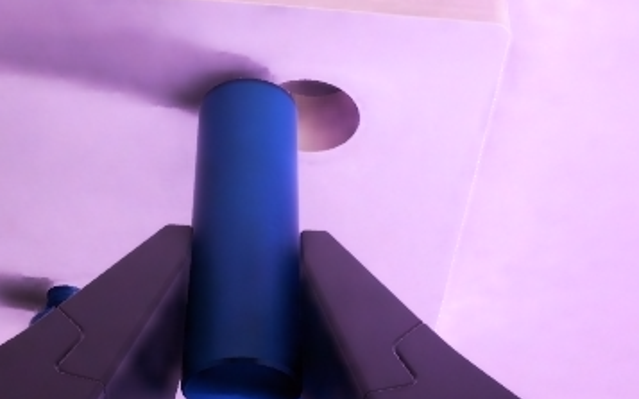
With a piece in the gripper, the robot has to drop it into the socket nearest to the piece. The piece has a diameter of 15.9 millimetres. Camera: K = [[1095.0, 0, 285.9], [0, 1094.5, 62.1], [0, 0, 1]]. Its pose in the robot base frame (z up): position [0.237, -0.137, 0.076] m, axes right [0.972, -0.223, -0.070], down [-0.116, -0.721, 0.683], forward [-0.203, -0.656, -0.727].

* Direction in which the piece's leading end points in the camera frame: [-0.01, -0.71, 0.71]
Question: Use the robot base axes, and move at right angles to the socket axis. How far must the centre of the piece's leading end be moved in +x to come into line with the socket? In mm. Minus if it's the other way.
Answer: +8
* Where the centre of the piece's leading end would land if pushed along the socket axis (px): [250, 94]
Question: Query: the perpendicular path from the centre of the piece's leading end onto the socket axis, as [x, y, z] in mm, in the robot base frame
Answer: [8.1, -6.7, 0.0]
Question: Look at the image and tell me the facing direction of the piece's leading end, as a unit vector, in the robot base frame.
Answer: [-0.07, 0.05, -1.00]
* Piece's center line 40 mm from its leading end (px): [243, 327]
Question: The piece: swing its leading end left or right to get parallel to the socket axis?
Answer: Right
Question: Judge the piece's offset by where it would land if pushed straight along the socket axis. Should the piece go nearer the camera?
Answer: No
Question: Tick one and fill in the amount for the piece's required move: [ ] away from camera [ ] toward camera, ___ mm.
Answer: Away from camera, 4 mm
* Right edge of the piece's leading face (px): [297, 112]
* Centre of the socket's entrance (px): [307, 117]
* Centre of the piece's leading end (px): [248, 110]
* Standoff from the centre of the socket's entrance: 4 mm
